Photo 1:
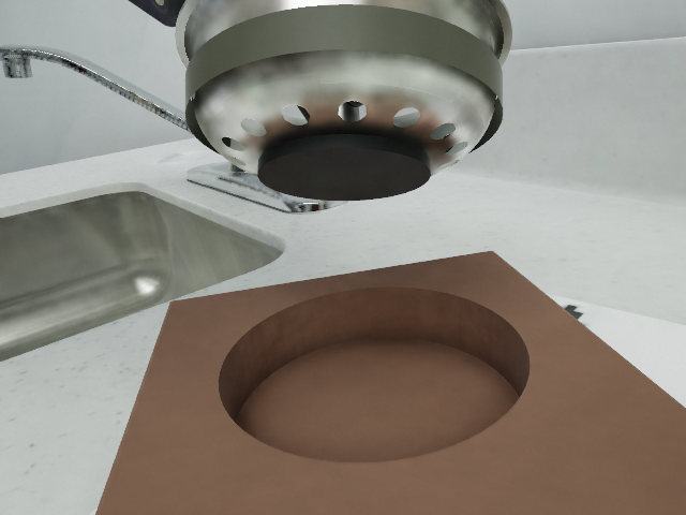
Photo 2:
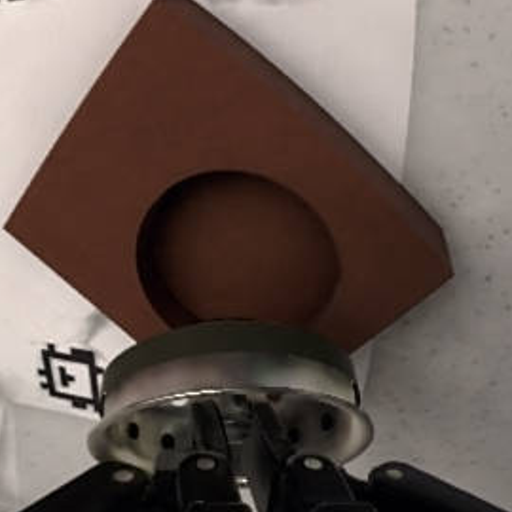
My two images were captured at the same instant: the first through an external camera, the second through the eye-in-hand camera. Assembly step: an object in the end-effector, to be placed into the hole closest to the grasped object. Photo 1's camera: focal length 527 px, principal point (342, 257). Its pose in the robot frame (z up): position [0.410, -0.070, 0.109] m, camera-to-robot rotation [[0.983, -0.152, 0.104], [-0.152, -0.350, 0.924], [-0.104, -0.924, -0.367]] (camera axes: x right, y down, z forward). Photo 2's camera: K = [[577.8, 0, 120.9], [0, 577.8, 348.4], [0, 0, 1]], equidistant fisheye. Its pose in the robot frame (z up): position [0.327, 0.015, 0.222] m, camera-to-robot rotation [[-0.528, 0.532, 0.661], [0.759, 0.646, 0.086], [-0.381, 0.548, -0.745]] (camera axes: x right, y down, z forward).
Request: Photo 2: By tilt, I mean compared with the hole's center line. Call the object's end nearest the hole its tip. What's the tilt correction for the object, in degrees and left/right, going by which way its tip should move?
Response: 24° right
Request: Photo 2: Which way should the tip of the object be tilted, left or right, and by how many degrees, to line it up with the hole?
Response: Right, 24 degrees
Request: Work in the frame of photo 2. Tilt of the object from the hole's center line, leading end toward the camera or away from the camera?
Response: toward
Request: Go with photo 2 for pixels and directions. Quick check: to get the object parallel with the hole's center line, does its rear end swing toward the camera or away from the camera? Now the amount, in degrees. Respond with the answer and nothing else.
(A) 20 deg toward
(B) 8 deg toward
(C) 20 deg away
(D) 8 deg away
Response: A
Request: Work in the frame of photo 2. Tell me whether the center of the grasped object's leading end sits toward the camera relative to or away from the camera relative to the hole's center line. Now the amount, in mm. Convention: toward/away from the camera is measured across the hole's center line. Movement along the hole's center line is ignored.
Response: away, 2.5 mm
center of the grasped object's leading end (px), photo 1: (344, 178)
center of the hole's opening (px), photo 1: (370, 352)
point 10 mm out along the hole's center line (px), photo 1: (366, 317)
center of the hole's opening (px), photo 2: (234, 272)
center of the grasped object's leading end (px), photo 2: (227, 354)
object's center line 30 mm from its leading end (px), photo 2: (230, 446)
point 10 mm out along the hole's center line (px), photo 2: (228, 284)
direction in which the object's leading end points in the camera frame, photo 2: [0.04, -0.87, 0.49]
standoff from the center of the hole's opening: 43.8 mm
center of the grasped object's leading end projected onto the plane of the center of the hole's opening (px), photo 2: (254, 288)
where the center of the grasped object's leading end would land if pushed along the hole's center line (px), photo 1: (360, 334)
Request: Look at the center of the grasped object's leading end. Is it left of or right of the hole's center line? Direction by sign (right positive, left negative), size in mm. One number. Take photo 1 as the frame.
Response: -2.1
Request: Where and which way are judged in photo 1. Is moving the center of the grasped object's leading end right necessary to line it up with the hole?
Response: yes
